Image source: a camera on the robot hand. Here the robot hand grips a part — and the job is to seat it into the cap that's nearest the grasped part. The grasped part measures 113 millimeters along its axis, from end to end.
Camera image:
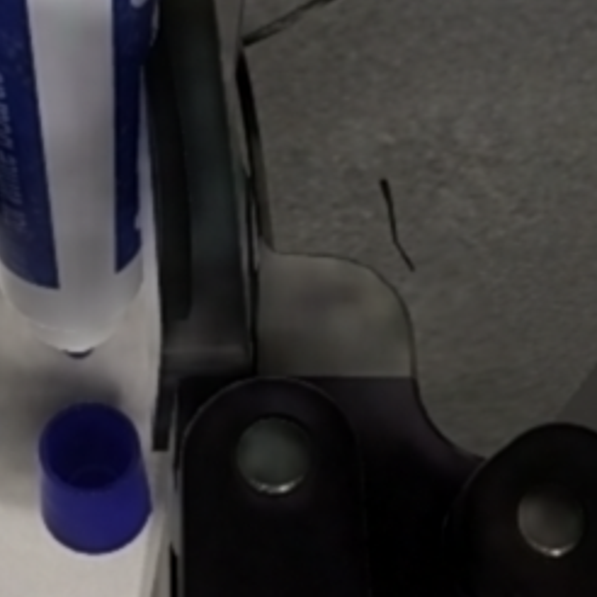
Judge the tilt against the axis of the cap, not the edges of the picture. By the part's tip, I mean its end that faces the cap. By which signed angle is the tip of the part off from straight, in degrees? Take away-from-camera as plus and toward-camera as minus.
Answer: +6.1°

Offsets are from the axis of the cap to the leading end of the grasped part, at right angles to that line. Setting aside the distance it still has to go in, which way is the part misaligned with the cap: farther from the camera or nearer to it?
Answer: Farther

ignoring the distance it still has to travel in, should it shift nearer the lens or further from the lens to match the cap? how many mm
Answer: nearer the lens, 3.2 mm

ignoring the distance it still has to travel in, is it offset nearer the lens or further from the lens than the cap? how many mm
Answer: further from the lens, 3.2 mm
